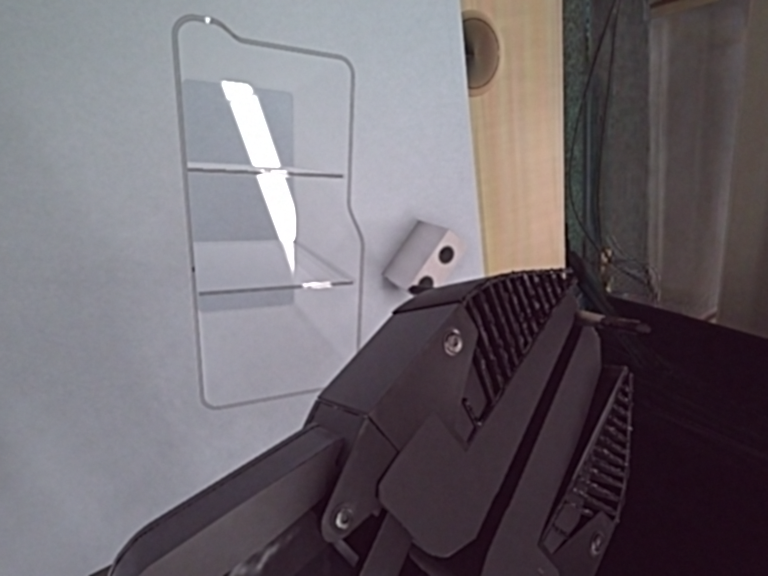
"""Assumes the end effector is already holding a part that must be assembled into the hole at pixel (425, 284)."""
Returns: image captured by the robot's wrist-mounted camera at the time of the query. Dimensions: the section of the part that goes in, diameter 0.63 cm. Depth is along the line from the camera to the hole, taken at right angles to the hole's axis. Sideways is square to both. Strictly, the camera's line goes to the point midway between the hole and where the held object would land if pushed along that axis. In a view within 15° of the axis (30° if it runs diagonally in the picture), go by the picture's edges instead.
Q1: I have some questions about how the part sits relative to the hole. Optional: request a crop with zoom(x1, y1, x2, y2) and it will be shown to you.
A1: zoom(350, 240, 450, 340)
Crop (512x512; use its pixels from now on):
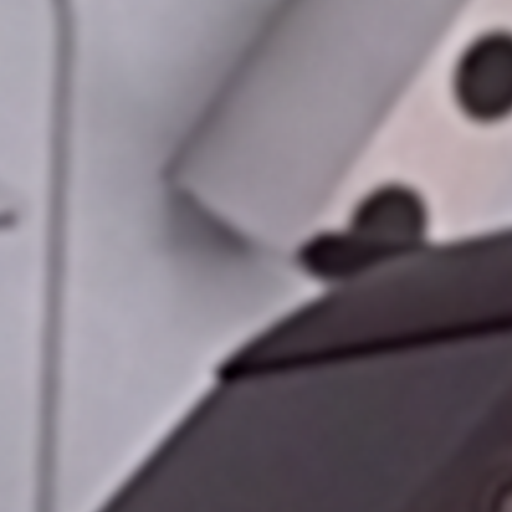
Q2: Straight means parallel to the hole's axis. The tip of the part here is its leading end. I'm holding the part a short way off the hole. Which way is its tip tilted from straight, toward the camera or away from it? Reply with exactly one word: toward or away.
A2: away
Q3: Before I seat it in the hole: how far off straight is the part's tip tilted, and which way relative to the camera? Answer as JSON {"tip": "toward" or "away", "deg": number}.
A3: {"tip": "away", "deg": 11}
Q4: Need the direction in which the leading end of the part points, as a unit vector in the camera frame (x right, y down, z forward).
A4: [-0.34, -0.07, 0.94]
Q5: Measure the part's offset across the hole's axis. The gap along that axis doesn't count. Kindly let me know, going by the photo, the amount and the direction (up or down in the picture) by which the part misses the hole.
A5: Down, 6.6 mm
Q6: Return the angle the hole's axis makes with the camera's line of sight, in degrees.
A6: 35
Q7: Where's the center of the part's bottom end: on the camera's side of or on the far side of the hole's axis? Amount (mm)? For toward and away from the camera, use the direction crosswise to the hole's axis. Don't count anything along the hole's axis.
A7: 7.7 mm to the camera's side
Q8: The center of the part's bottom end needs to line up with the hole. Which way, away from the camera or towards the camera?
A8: Away
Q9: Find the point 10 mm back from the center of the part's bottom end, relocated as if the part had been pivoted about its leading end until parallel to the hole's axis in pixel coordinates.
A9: [358, 278]
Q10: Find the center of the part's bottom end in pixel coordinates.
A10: [315, 252]
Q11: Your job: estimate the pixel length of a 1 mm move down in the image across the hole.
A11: 8.4
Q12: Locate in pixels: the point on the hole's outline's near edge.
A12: [356, 210]
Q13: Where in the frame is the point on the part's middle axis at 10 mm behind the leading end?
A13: [352, 258]
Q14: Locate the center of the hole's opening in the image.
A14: [387, 228]
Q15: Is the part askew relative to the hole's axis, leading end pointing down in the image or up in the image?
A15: Down
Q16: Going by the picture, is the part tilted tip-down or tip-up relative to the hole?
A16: tip-down
